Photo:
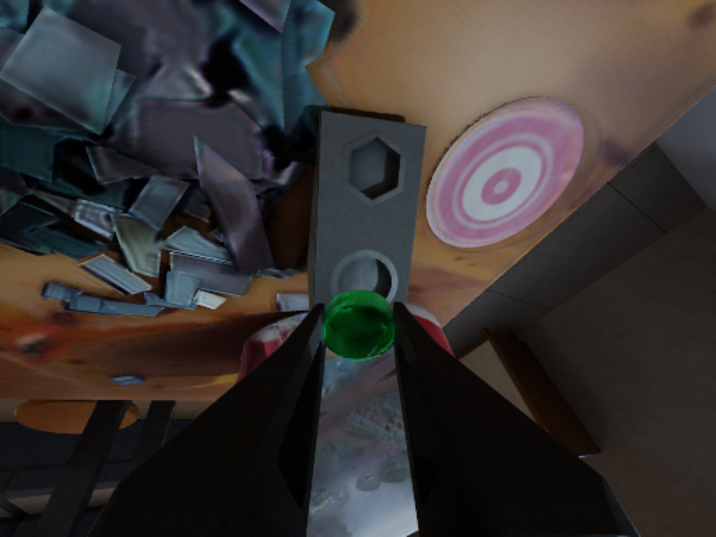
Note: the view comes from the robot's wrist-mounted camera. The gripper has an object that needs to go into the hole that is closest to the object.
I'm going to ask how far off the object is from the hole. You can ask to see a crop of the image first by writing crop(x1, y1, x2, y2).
crop(250, 210, 420, 380)
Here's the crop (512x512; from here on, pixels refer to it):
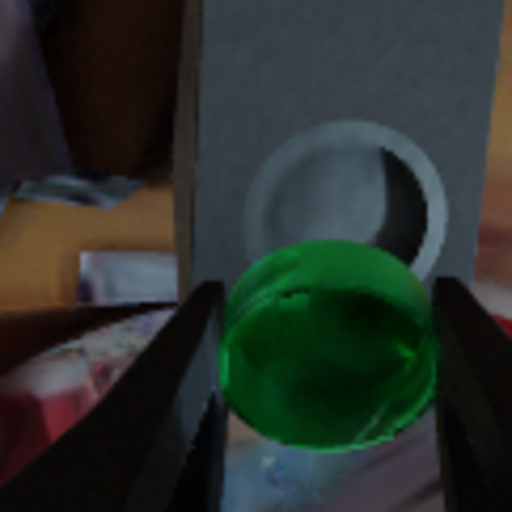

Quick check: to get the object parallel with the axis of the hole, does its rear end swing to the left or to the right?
Right

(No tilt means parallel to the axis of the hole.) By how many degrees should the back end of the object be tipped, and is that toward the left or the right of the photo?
10°, toward the right.

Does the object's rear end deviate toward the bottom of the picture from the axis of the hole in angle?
Yes

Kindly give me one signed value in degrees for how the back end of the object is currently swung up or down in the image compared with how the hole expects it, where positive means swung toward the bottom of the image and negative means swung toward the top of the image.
+17°

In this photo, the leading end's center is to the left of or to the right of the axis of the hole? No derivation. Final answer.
Left

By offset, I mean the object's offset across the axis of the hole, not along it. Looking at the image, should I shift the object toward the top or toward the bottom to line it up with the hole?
Shift it toward the top of the image.

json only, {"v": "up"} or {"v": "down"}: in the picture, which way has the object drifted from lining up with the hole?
{"v": "down"}

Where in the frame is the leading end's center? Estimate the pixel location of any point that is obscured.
(328, 320)

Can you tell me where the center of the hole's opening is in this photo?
(346, 222)

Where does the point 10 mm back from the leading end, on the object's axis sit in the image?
(329, 369)

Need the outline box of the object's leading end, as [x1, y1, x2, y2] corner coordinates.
[225, 234, 431, 395]

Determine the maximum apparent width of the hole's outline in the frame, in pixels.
168 px

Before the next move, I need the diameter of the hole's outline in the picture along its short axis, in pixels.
158 px

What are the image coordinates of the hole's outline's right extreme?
(428, 218)

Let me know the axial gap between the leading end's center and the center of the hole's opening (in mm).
32.8 mm

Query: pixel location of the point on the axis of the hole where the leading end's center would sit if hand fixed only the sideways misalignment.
(394, 282)

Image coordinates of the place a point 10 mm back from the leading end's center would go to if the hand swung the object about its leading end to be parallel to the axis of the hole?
(343, 349)

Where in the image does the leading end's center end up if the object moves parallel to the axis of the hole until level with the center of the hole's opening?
(295, 251)
